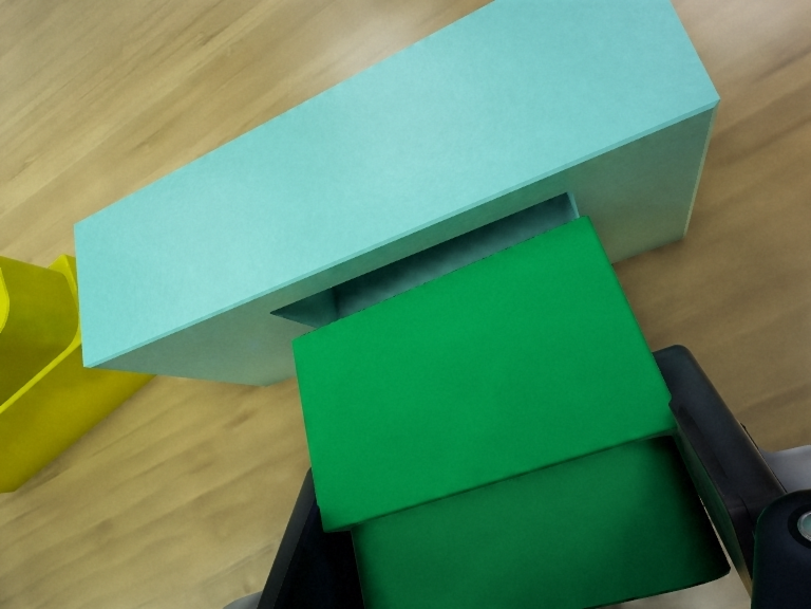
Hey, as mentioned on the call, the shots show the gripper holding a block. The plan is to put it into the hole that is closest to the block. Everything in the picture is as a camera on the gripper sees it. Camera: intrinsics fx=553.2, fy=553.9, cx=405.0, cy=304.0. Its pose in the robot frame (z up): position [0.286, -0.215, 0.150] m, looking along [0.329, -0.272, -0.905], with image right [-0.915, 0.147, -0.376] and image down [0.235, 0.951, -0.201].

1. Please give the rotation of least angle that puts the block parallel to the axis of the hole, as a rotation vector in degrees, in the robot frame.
[-7, -1, -2]

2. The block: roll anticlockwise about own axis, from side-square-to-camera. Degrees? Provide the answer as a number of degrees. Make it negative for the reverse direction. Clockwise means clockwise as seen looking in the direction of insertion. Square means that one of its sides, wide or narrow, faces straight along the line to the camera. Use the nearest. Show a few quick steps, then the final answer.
Across its leading end, its midline runs from [328, 357] to [597, 248]
Square to the camera, that would run from [314, 348] to [597, 263]
So it's rolled about 13° anticlockwise
Answer: 13

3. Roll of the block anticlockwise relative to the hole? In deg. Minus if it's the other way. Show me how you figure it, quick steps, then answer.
Across its leading end, its midline runs from [328, 357] to [597, 248]
Matched to the hole, that would run from [328, 357] to [597, 248]
So it's rolled about 0°
Answer: 0

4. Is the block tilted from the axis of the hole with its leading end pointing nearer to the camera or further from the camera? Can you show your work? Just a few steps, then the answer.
If it were straight, the block would be seen about 74° from end-on
It's seen about 67° from end-on
Its tail end leans 74 - 67 = 7° nearer to the camera, so its leading end points further from the camera
Answer: further

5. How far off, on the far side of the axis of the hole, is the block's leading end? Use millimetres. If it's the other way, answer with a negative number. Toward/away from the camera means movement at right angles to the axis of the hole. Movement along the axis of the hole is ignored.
-0.1

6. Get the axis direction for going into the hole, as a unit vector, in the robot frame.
[0.11, -0.99, 0.00]
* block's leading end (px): [453, 306]
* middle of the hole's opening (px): [434, 278]
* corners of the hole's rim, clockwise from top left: [267, 313], [571, 189], [587, 245], [343, 336]
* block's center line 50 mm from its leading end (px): [528, 555]
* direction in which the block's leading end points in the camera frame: [-0.23, -0.88, 0.42]
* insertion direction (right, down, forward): [-0.24, -0.92, 0.31]
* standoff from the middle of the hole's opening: 7.6 mm
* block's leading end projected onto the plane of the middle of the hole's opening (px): [443, 275]
